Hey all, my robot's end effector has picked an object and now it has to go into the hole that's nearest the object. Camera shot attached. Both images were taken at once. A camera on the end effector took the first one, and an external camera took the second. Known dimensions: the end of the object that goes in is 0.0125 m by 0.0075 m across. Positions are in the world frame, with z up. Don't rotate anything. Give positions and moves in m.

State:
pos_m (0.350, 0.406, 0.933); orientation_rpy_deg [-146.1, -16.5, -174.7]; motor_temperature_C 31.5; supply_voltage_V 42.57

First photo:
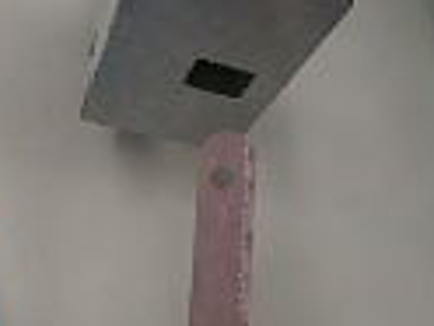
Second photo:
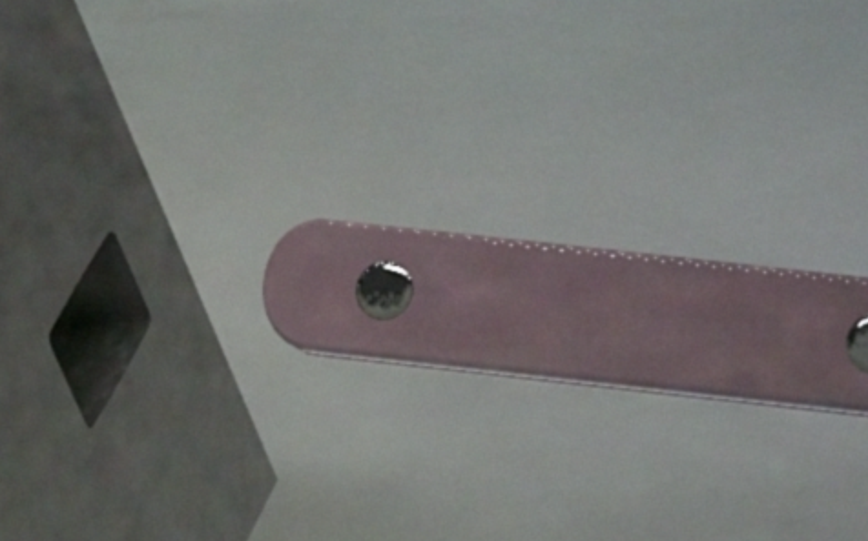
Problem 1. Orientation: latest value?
[-146.1, -16.5, -174.7]
